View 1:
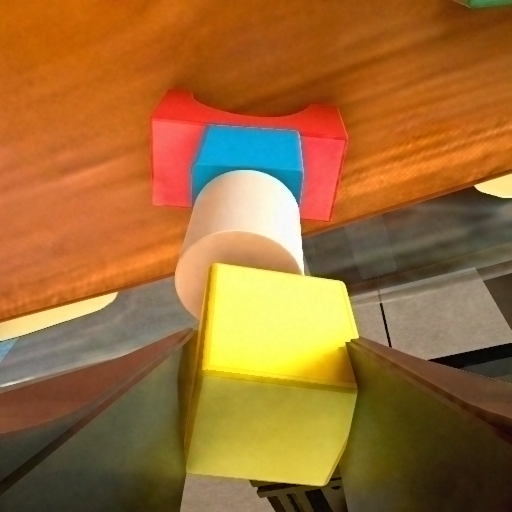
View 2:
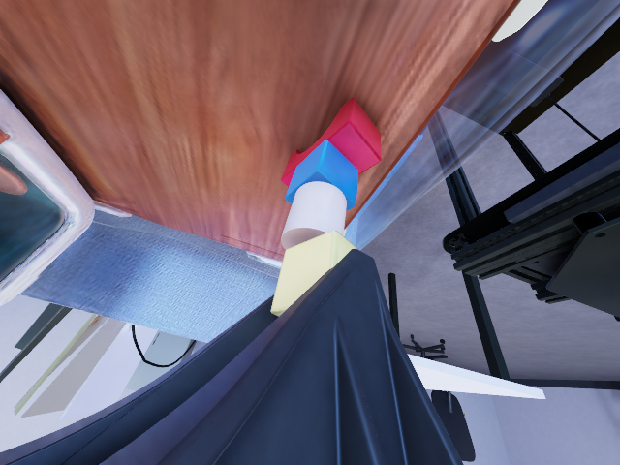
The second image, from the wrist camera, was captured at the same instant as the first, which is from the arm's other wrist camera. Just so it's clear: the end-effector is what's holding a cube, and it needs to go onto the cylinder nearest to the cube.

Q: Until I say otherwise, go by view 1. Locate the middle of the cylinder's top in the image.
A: (239, 286)
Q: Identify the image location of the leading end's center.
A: (264, 323)
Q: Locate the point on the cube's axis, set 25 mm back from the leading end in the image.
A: (267, 421)
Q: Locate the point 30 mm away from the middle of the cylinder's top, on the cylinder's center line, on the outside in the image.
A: (228, 396)
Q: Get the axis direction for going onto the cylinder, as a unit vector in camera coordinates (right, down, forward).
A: [0.03, -0.56, 0.82]
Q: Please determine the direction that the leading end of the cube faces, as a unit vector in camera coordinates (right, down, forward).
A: [0.00, -0.59, 0.80]
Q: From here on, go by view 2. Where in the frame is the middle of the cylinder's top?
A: (310, 247)
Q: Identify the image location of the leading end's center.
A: (330, 256)
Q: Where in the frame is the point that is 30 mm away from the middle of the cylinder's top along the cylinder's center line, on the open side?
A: (296, 312)
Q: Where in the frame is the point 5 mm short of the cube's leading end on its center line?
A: (329, 266)
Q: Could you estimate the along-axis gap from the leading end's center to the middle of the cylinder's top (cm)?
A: 0.34 cm
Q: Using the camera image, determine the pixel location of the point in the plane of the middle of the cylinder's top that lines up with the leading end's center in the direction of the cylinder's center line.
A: (330, 250)
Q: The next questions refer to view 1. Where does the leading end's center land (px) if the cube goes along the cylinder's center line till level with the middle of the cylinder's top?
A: (265, 313)
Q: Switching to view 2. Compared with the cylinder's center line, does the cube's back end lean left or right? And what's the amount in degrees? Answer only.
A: right, 3 degrees
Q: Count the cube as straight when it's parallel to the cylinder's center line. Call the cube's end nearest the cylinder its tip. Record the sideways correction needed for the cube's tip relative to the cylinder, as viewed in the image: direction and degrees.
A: Right, 3°
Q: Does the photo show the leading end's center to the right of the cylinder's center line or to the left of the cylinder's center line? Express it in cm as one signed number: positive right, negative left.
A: 0.94
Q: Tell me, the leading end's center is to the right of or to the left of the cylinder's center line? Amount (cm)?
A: right, 0.94 cm
